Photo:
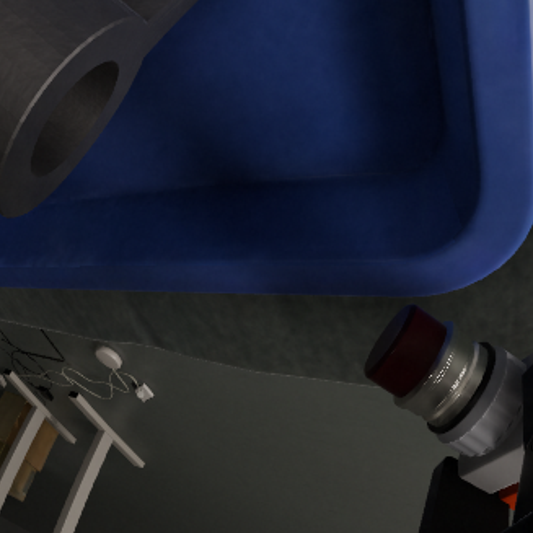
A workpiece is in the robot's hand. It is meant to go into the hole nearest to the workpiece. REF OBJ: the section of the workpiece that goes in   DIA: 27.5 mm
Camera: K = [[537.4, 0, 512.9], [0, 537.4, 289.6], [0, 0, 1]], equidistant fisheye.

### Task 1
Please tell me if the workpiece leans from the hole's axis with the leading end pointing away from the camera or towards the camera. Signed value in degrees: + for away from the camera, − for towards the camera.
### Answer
+11
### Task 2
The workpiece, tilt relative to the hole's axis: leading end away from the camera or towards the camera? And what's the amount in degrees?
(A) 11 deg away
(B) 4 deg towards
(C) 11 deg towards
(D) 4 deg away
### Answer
A
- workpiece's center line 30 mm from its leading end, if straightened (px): (476, 396)
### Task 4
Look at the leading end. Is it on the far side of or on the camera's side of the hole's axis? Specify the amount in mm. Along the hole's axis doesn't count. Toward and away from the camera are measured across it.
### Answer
camera's side, 1 mm
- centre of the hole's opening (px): (75, 119)
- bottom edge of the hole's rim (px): (36, 177)
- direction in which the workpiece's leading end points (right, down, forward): [-0.75, -0.57, -0.32]
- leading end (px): (386, 337)
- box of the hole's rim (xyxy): [30, 60, 118, 177]
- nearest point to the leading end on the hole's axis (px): (379, 346)
